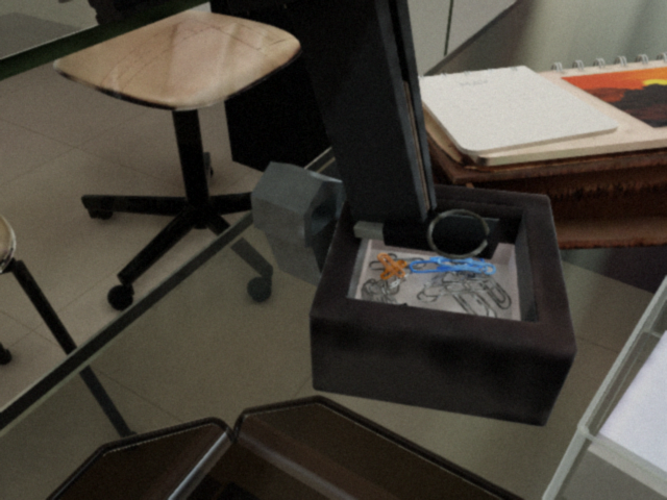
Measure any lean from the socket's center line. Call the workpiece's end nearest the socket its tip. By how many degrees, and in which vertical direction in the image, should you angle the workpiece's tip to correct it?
12° up

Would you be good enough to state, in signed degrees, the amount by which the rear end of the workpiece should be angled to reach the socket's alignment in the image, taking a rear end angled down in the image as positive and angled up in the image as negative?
+12°

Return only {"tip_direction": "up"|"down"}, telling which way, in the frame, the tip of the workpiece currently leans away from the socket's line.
{"tip_direction": "down"}

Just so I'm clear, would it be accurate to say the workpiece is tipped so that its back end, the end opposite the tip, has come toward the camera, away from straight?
Yes

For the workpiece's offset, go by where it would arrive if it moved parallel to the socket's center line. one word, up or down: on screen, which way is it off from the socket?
up

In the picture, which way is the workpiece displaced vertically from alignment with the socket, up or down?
Up

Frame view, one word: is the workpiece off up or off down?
up

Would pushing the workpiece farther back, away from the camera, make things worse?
No

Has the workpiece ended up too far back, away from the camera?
No

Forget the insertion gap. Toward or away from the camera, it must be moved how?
Away from the camera
